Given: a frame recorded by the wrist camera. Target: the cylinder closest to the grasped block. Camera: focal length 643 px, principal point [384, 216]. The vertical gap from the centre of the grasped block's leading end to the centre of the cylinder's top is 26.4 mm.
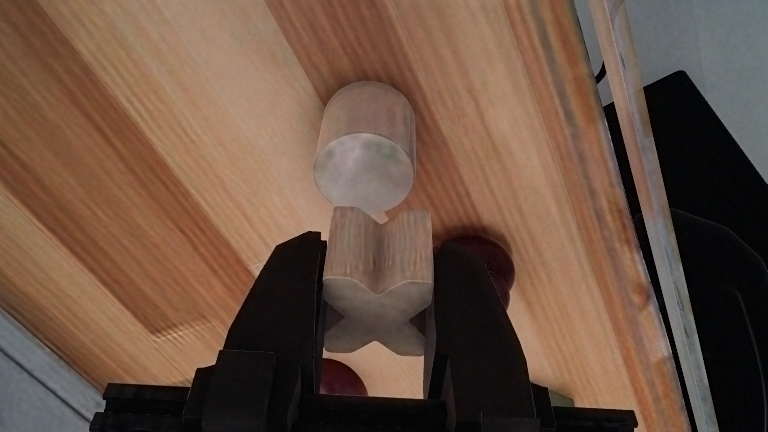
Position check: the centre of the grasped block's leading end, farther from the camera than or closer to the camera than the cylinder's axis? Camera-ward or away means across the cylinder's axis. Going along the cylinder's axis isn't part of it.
Farther

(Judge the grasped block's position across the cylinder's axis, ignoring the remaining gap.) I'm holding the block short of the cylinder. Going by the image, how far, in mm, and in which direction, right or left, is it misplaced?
5.7 mm, right

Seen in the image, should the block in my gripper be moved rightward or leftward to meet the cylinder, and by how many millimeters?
Leftward, 5.7 mm

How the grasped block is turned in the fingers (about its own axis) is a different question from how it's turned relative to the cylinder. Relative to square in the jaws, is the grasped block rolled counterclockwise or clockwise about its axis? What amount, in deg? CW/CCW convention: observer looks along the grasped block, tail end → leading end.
1° counterclockwise

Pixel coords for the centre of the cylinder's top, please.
[364, 176]

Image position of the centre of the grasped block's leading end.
[379, 246]

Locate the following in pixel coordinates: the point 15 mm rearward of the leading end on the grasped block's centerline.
[377, 289]

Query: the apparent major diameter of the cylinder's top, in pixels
103

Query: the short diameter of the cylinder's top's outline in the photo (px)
84

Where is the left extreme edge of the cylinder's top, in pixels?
[312, 171]

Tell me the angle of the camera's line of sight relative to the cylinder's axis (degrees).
36

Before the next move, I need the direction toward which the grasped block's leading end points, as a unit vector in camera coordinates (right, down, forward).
[0.03, -0.63, 0.77]

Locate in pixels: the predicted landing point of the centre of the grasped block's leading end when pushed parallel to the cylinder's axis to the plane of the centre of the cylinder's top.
[383, 184]

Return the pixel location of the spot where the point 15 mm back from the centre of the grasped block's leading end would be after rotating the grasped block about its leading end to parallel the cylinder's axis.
[377, 289]

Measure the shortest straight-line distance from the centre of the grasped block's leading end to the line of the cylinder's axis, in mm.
6.1
